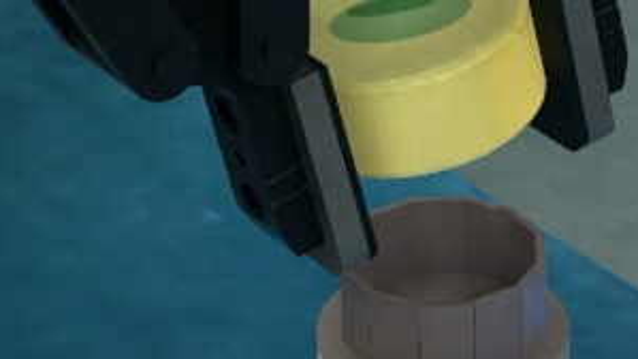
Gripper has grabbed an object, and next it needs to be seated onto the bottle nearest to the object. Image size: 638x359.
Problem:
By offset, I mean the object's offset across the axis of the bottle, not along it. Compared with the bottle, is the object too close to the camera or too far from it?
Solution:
Too close

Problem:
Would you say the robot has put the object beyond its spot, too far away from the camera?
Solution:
No

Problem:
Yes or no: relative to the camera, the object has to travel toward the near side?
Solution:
No

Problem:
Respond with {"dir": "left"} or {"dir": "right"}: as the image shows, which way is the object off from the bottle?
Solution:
{"dir": "left"}

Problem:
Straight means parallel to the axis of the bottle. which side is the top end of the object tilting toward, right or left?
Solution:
left
